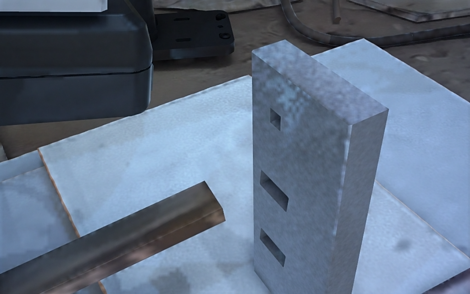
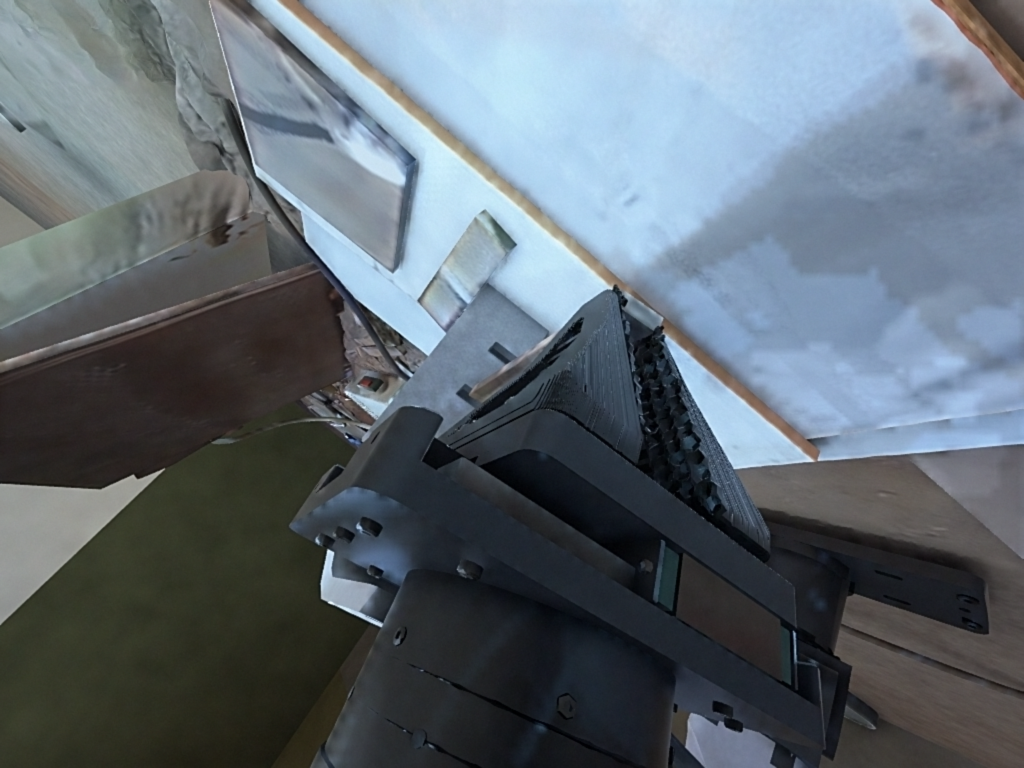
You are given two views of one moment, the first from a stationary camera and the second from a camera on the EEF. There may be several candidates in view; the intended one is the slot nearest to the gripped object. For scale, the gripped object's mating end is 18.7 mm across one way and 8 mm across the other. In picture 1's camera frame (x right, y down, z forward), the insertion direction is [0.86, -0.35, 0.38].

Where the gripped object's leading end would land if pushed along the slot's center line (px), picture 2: (474, 407)
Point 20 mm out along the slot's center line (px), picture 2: (482, 389)
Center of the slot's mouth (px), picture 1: (273, 190)
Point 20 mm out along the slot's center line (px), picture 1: (228, 211)
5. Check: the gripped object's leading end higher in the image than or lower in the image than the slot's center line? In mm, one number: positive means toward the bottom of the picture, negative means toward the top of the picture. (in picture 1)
-6
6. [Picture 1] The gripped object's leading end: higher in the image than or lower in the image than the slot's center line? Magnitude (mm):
Higher, 6 mm
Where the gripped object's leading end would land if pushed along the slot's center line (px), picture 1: (267, 176)
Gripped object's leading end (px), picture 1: (216, 199)
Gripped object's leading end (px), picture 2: (485, 399)
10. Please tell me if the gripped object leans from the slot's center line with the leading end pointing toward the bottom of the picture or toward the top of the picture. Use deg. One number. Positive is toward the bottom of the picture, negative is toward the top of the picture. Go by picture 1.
-1
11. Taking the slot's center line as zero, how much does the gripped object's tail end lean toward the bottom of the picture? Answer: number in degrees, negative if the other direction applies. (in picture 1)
+1
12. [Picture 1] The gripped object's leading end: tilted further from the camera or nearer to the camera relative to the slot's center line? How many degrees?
Nearer, 13°
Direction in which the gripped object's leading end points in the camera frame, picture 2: [-0.52, 0.30, 0.80]
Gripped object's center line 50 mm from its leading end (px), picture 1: (86, 259)
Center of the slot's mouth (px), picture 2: (473, 398)
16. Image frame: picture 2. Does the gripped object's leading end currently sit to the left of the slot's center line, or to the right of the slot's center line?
Right
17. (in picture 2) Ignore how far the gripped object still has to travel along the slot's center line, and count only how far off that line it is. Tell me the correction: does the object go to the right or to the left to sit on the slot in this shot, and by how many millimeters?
To the left, 1 millimeter
